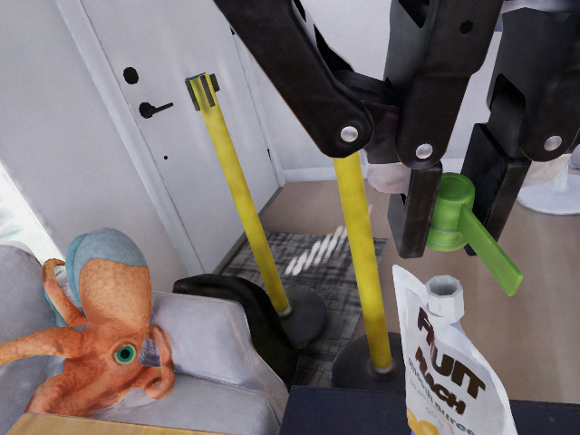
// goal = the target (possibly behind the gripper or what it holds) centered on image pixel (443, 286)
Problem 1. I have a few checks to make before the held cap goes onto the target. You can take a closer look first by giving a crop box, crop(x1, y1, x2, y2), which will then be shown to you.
crop(370, 120, 560, 310)
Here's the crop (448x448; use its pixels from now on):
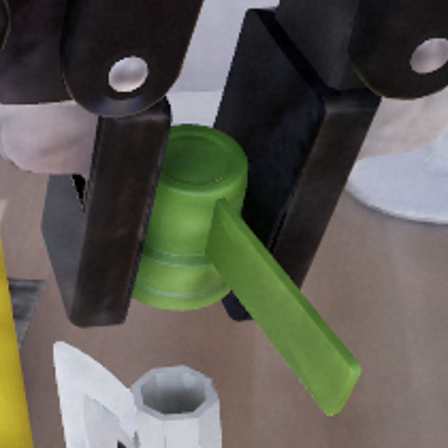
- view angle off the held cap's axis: 41.4°
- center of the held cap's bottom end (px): x=169, y=260
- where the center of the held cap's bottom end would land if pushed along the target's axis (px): x=180, y=386
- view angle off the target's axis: 47.9°
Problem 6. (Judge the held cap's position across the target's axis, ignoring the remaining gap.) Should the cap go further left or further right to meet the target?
left
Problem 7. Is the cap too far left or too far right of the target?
right
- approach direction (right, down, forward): [0.25, 0.83, 0.49]
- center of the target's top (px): x=173, y=392
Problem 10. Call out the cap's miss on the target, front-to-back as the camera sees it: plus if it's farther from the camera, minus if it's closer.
+1 mm
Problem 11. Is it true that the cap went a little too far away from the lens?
Yes
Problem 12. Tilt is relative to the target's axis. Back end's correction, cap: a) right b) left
b
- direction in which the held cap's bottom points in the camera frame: [0.13, 0.67, 0.73]
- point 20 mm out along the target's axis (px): x=163, y=284
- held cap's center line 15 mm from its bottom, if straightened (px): x=161, y=166
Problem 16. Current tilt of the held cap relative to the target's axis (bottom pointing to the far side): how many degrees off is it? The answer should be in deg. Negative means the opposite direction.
14.9
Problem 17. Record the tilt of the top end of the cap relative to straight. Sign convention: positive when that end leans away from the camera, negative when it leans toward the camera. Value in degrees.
-14.9°
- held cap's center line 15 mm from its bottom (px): x=185, y=184
